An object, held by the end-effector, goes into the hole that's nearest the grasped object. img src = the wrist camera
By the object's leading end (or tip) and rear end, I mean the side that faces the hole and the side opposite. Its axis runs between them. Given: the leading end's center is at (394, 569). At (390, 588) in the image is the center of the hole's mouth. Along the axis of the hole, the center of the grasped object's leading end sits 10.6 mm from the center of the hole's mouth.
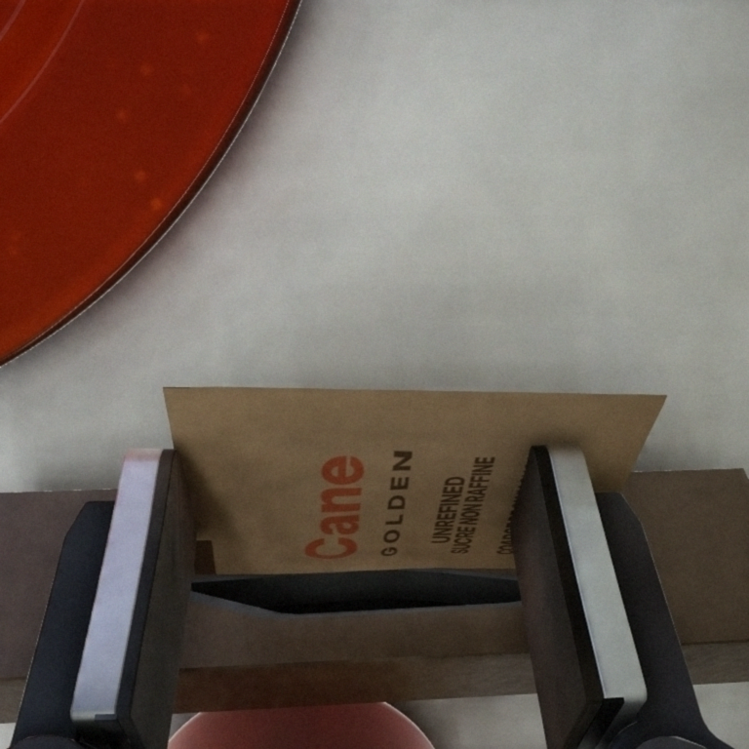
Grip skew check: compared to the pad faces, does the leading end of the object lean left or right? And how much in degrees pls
left, 2°

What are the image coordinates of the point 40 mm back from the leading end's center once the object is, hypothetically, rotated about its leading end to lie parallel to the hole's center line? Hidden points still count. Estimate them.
(414, 412)

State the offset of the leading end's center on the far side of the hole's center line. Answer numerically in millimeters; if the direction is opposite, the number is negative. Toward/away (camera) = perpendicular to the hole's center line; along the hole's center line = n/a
-2

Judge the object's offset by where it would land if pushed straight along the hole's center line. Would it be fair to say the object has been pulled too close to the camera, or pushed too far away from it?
pulled

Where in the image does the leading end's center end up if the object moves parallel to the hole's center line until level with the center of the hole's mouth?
(390, 600)

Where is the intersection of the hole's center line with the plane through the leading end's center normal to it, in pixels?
(394, 557)

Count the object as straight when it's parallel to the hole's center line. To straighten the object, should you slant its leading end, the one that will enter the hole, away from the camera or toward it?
away

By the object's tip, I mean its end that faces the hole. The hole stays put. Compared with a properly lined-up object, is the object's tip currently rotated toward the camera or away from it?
The tip is rotated 2° toward the camera.

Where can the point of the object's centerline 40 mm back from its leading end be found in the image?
(419, 403)

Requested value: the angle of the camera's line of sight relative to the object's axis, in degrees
32°
